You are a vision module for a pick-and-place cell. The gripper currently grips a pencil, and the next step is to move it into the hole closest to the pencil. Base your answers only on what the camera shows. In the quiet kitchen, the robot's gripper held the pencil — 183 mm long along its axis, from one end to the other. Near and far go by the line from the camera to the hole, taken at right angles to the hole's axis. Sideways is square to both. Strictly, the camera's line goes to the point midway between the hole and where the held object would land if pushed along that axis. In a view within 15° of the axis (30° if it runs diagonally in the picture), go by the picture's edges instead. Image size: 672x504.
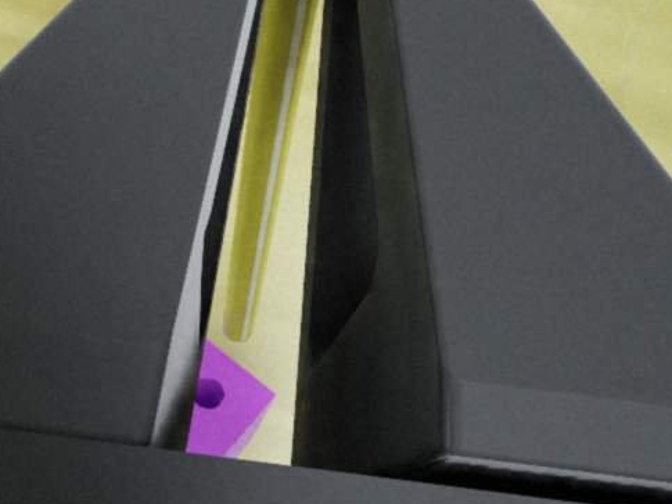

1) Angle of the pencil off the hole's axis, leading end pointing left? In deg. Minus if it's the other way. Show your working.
Leading end at [238, 327]
50 mm back along its center line: [257, 205]
If it were straight, that would be at [290, 197]
The difference has a component of 27.5 px left
At about 5.44 px/mm, that's 27.5 / 5.44 = 5.1 mm
Its back end leans asin(5.1 / 50) = 6° that way, so its leading end points right
Answer: -6

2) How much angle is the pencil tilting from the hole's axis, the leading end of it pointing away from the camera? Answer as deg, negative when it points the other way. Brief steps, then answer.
If it were straight, the pencil would be seen about 31° from end-on
It's seen about 27° from end-on
Its back end leans 31 - 27 = 4° towards the camera, so its leading end points away from the camera
Answer: +4

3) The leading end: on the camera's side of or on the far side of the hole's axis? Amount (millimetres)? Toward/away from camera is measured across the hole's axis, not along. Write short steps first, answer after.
Leading end at [238, 327], hole at [207, 393]
Gap along the axis ≈ 27.3 mm
Pushed straight in, it lands at [218, 378]
Its miss has a component of 17.4 px away from the camera
Scale that way ≈ 3.44 px/mm
Offset = 17.4 / 3.44 = 5.1 mm
Answer: 5.1 mm to the far side
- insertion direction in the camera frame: [-0.14, 0.52, 0.84]
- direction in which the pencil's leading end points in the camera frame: [-0.01, 0.49, 0.87]
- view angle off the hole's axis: 27 deg
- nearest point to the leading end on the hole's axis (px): [227, 343]
